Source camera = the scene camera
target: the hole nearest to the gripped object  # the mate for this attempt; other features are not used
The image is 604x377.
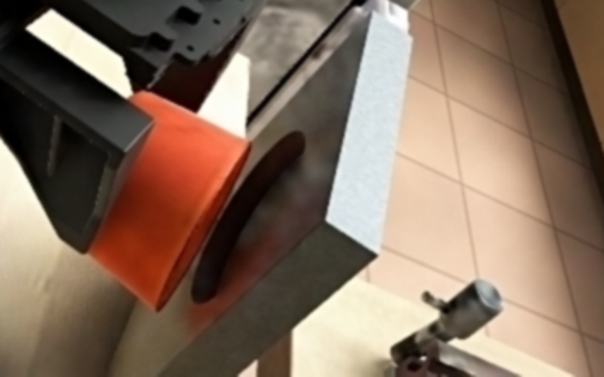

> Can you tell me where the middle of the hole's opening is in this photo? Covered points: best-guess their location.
(247, 214)
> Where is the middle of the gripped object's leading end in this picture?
(206, 226)
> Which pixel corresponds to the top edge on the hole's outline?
(299, 129)
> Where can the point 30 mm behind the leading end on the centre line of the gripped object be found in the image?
(138, 188)
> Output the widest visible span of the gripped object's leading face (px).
195 px
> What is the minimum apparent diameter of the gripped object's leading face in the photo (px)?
13 px
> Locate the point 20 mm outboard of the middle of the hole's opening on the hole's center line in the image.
(204, 187)
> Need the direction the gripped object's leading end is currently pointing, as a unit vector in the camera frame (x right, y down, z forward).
[0.88, 0.47, -0.10]
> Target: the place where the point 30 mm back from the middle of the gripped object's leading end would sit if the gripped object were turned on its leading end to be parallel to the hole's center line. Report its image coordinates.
(140, 185)
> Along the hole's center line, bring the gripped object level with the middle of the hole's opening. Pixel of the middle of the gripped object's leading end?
(230, 241)
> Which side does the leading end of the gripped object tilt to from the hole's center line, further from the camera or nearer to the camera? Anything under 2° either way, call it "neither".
nearer
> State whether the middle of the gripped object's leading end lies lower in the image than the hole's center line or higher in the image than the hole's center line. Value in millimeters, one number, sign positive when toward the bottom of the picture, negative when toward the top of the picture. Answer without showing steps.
12.0
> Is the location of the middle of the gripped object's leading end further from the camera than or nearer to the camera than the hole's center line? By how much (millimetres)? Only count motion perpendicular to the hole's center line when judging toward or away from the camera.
Hard to tell from this view: somewhere between 10.0 mm nearer and 2.0 mm further. A closer look or another angle would help.
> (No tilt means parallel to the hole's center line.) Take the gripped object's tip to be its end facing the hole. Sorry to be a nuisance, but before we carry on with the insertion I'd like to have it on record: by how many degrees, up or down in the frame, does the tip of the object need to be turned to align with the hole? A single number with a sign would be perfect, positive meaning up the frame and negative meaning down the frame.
-3°
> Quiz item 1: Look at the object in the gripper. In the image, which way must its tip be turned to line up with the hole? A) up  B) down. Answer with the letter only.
B
